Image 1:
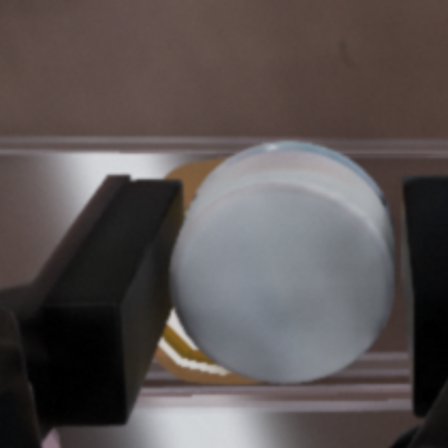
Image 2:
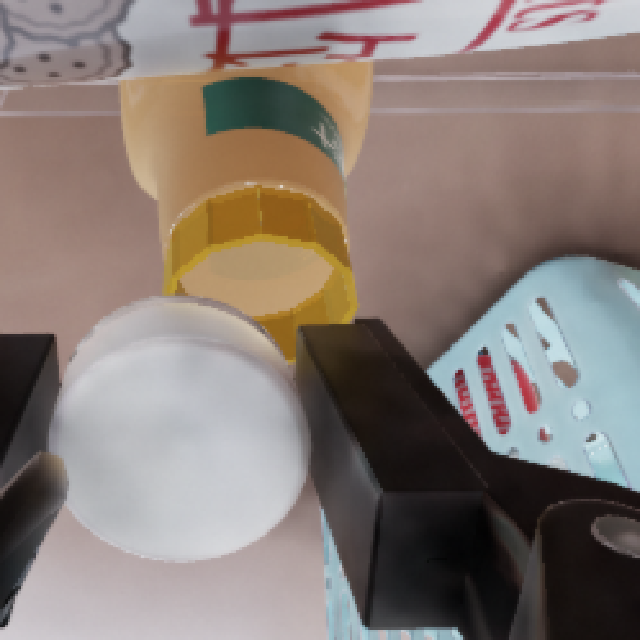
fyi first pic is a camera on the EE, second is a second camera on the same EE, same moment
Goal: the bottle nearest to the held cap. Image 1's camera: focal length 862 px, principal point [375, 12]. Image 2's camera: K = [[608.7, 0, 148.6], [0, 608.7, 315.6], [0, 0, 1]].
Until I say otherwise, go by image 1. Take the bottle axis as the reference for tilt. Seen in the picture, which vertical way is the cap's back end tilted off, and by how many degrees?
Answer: Down, 26°
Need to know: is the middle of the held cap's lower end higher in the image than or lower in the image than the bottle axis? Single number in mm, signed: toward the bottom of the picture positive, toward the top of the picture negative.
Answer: -9.3
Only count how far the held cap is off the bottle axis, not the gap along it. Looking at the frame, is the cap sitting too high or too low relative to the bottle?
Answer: Too high
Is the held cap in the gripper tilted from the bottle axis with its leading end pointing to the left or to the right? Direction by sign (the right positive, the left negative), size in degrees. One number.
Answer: 2
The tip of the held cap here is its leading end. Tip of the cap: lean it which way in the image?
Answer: Left
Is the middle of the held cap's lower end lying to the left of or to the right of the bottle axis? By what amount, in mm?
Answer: right, 13.6 mm
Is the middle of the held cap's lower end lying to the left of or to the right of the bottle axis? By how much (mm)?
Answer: right, 13.6 mm
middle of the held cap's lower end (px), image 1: [290, 238]
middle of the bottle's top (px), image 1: [222, 285]
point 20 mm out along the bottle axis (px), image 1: [209, 294]
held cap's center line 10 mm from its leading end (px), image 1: [285, 266]
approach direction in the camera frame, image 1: [-0.06, 0.23, 0.97]
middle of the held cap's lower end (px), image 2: [177, 402]
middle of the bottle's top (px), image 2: [258, 309]
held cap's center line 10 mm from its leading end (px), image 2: [177, 434]
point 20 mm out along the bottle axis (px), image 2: [266, 406]
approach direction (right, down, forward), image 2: [0.06, -0.73, 0.68]
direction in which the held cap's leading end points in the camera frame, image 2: [0.03, -0.35, 0.94]
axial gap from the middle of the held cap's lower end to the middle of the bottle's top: 13.3 mm
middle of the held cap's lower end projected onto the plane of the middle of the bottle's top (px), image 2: [179, 343]
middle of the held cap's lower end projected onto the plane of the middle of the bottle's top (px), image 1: [292, 236]
